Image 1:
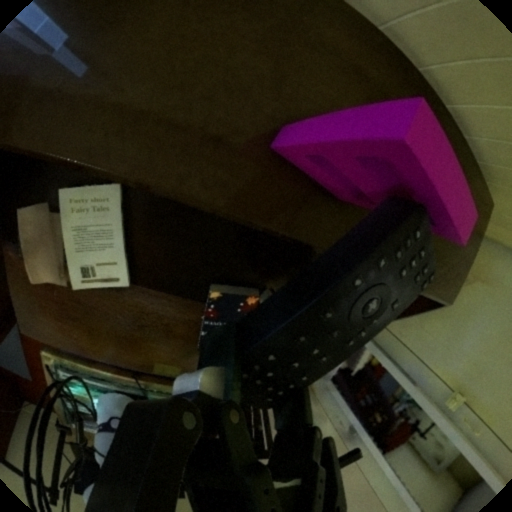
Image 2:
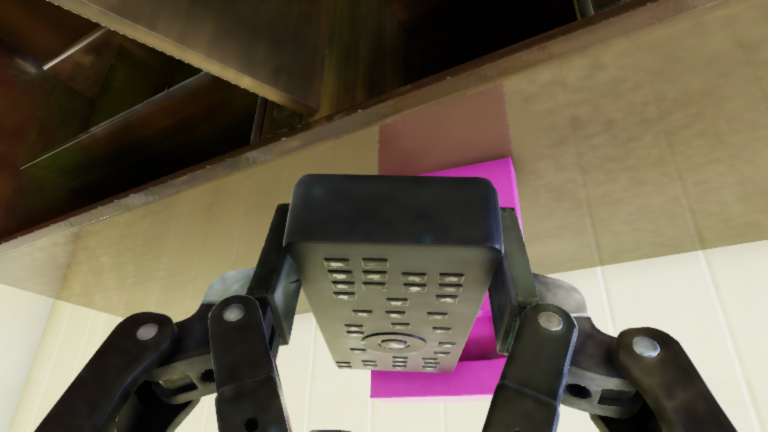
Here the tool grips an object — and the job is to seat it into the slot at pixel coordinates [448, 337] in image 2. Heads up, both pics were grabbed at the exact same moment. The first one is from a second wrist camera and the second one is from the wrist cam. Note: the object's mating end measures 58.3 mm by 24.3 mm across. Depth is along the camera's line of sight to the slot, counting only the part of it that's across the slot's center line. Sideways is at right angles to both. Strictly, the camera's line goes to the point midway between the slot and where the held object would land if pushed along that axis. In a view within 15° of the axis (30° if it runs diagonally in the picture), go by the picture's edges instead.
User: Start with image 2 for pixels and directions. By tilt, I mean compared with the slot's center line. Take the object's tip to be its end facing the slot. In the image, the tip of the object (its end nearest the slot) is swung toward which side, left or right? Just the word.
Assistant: left
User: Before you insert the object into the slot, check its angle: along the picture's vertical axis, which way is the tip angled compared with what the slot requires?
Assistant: Down
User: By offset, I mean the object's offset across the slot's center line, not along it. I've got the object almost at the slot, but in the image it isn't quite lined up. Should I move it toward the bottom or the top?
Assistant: top
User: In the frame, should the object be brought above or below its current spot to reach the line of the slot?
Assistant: Above
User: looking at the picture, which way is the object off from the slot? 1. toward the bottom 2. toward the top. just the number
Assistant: 1
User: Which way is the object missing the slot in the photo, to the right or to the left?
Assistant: It's missing it to the left.
